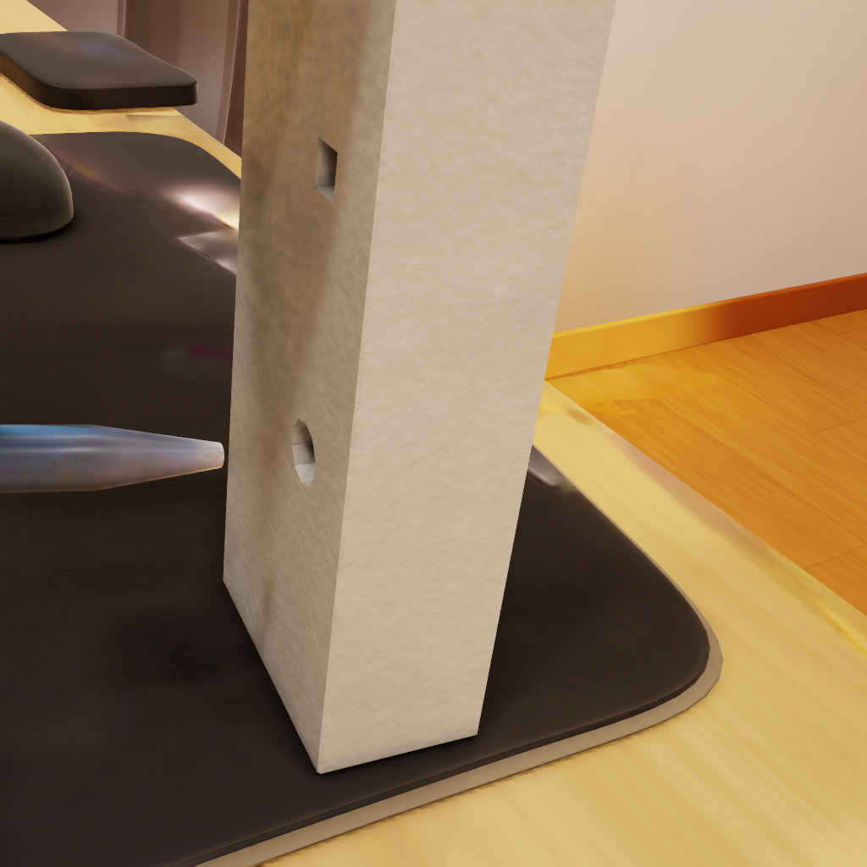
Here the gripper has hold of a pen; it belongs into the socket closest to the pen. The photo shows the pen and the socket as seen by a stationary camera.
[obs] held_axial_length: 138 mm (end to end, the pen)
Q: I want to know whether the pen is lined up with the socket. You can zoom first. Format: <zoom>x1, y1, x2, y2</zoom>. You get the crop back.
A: <zoom>30, 240, 420, 630</zoom>
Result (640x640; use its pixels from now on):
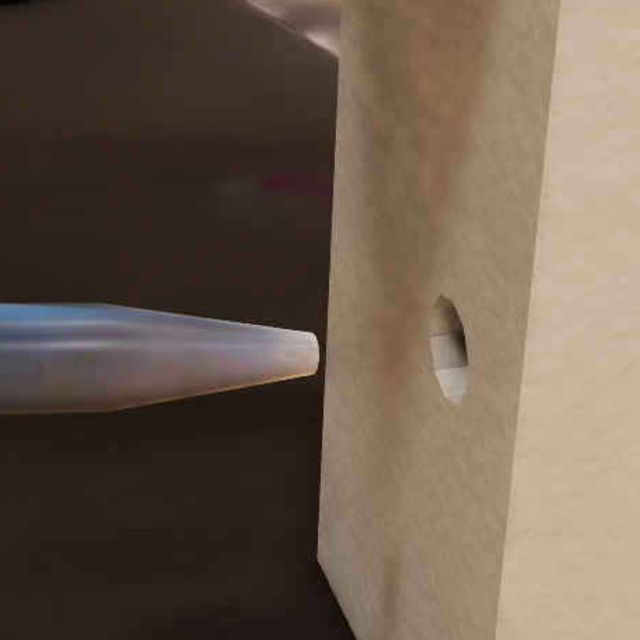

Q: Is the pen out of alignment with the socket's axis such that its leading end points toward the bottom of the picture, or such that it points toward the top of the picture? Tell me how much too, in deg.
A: down, 5.4°

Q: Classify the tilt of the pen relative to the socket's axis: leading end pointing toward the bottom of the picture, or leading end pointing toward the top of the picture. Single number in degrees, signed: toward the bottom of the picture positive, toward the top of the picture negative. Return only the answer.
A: 5.4
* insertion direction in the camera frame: [0.90, -0.11, 0.42]
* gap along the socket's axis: 13 mm
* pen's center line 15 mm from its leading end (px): (156, 357)
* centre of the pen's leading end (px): (313, 353)

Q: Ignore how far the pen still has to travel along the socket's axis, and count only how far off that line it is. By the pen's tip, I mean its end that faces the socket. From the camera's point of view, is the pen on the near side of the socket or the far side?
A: The far side.
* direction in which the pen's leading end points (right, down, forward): [0.89, -0.02, 0.45]
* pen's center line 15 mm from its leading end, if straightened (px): (156, 372)
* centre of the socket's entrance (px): (448, 349)
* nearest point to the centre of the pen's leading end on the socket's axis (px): (321, 365)

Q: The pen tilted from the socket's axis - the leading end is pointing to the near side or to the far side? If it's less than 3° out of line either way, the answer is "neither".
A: neither

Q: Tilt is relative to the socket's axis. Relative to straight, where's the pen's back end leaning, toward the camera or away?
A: It's leaning toward the camera.
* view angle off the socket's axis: 71.2°
